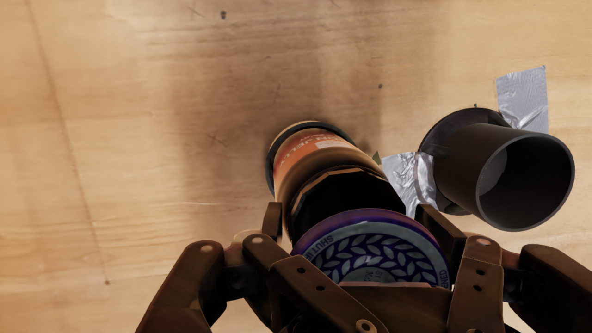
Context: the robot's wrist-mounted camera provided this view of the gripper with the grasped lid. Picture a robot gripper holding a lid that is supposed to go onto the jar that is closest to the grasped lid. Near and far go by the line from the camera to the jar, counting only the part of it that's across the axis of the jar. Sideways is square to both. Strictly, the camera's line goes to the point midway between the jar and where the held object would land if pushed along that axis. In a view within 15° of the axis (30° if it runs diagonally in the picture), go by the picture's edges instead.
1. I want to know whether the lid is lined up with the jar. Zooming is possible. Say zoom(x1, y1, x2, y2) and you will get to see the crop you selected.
zoom(240, 83, 490, 333)
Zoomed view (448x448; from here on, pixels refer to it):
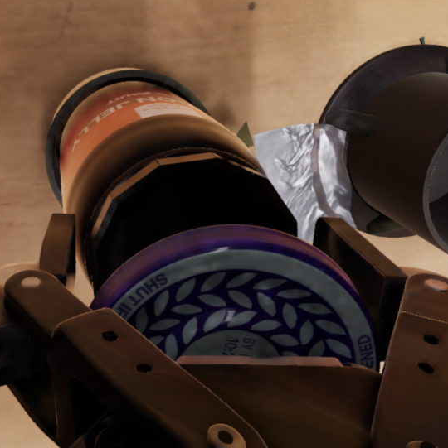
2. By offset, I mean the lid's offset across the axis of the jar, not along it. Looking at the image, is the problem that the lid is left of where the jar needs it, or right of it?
It's left of it.
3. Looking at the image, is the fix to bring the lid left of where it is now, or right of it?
The fix is to bring it right.
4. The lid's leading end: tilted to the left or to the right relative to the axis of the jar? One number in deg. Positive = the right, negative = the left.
6
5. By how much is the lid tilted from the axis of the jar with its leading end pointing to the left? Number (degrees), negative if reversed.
-6
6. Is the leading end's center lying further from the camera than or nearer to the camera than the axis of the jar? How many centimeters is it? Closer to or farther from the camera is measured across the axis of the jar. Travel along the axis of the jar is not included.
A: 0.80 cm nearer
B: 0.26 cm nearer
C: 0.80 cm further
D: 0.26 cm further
C
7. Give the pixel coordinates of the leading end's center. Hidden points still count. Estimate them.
(222, 356)
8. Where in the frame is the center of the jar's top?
(196, 262)
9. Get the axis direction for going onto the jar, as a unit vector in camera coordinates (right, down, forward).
[-0.09, -0.24, 0.97]
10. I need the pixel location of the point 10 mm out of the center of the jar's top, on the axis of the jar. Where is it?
(207, 279)
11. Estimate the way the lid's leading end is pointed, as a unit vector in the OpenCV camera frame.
[0.00, -0.28, 0.96]
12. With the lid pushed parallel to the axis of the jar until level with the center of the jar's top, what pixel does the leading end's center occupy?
(190, 294)
